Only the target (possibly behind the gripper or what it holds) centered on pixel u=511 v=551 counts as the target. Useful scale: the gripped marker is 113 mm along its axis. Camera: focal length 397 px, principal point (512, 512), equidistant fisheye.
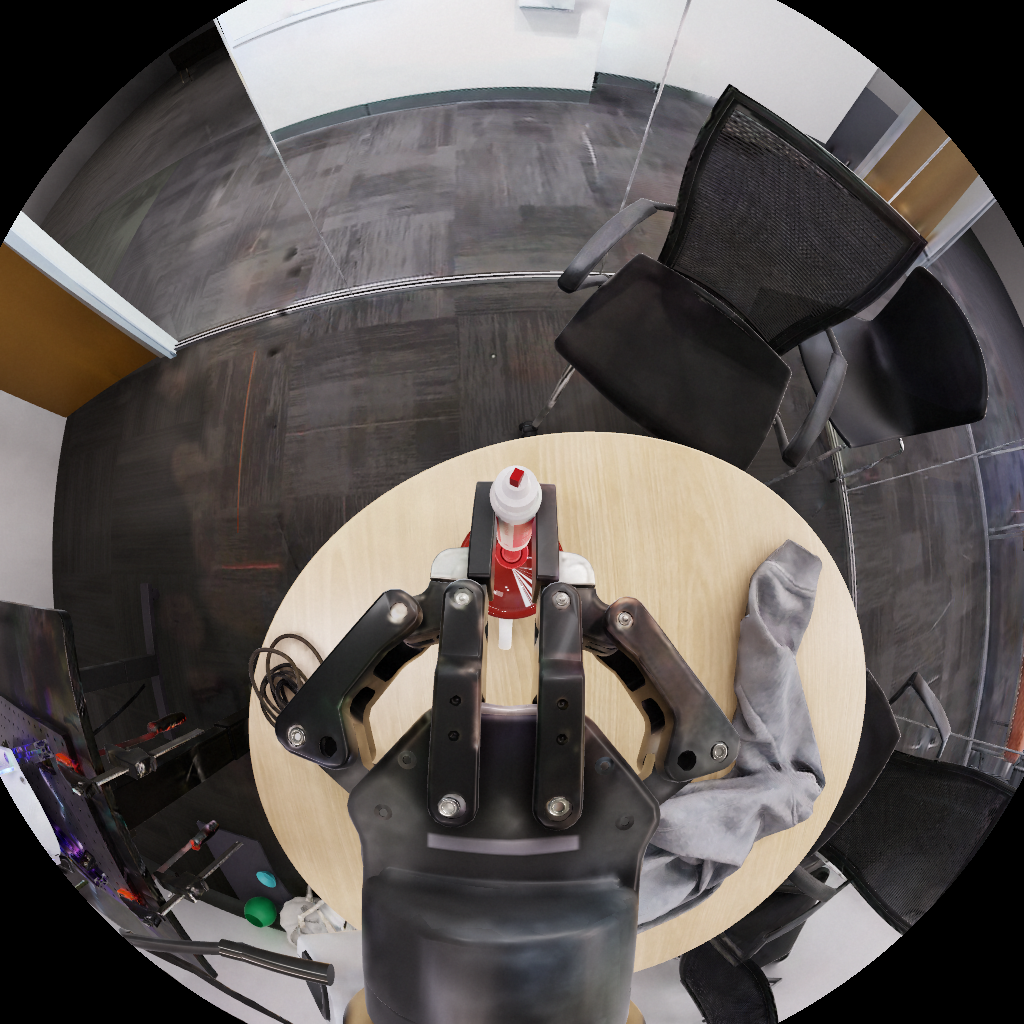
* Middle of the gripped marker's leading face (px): (513, 534)
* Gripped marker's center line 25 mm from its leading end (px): (513, 527)
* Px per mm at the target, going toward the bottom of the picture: 1.8
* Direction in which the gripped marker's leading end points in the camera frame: [0.00, 0.20, 0.98]
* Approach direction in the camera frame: [-0.01, 0.14, 0.99]
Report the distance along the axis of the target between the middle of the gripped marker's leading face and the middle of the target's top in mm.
Hard to tell from nearly end-on: probably 0 to 19 mm. A side view would settle it.
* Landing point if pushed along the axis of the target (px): (513, 535)
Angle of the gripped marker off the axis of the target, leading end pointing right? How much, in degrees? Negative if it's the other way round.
1
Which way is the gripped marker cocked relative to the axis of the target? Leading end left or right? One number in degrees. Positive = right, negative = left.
1
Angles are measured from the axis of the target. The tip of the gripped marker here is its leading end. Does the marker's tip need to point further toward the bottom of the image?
No
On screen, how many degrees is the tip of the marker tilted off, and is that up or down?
4°, down
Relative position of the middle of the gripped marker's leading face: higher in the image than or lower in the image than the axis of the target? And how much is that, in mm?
9.1 mm higher
